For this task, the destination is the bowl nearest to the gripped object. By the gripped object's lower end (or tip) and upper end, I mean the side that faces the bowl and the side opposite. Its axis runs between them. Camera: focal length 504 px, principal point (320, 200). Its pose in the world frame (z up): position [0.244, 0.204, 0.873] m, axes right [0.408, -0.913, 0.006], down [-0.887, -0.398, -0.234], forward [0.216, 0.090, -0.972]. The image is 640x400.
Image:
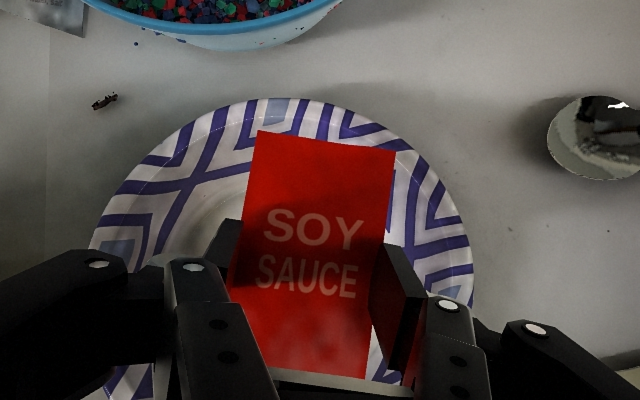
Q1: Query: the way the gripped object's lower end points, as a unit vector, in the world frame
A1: [-0.01, 0.13, -0.99]
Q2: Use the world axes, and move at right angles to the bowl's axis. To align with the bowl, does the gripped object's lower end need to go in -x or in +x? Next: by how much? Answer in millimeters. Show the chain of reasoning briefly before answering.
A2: Move right ≈ -11.9 mm, along [0.41, -0.91, 0.00]
Move down in the image ≈ 1.5 mm, along [-0.91, -0.41, 0.00]
x: -11.9 × 0.41 + 1.5 × -0.91 = -6.2 mm
Answer: 6.2 mm -x
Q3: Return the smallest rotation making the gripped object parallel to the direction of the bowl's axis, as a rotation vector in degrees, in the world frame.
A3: [-8, -1, 0]
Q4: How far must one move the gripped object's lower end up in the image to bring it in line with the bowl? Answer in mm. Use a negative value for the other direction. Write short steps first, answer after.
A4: Lower end at (306, 266), bowl at (276, 279)
Gap along the axis ≈ 31.2 mm
Pushed straight in, it lands at (308, 275)
Its miss has a component of 4.0 px up in the image
Scale that way ≈ 2.66 px/mm
Offset = 4.0 / 2.66 = 1.5 mm
Answer: -1.5
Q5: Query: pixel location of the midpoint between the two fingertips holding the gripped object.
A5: (307, 259)
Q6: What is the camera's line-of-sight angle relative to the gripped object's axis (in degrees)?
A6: 7
